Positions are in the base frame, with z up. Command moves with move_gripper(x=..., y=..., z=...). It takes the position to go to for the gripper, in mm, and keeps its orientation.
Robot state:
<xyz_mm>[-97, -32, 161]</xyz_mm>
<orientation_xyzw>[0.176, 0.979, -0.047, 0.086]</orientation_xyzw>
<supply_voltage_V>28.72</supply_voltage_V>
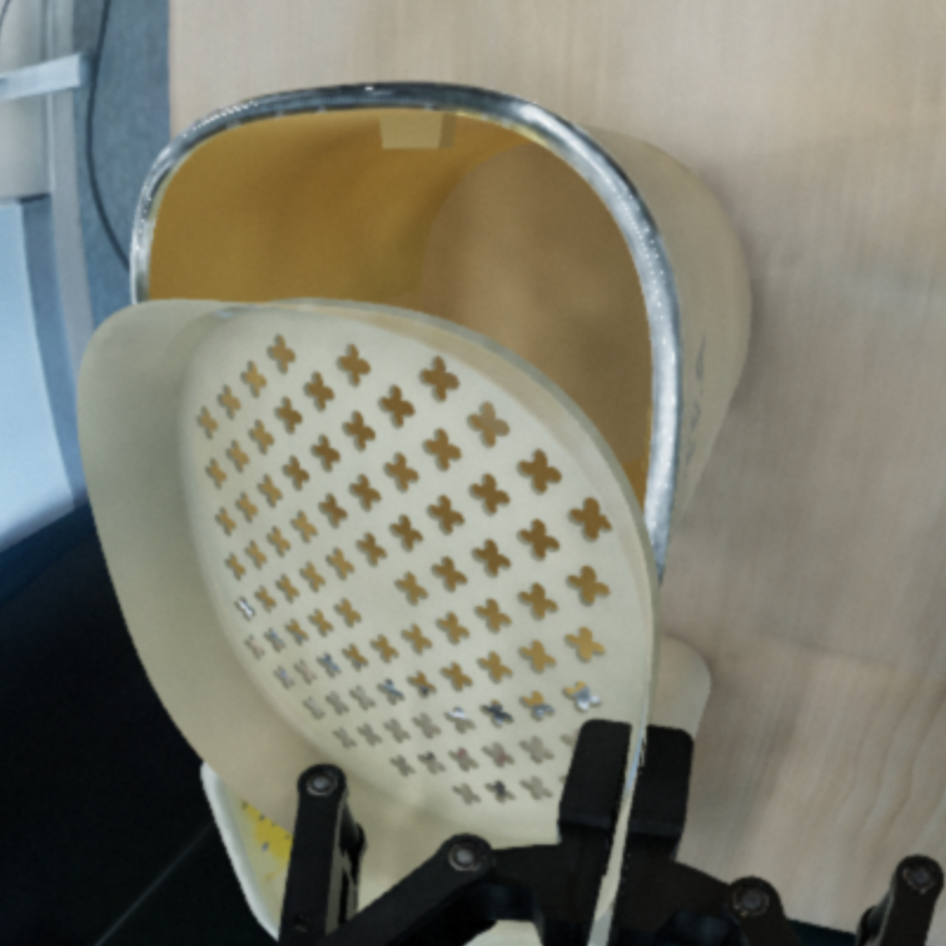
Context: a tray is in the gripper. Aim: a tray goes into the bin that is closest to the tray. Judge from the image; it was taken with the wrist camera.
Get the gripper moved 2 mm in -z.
move_gripper(x=-97, y=-32, z=159)
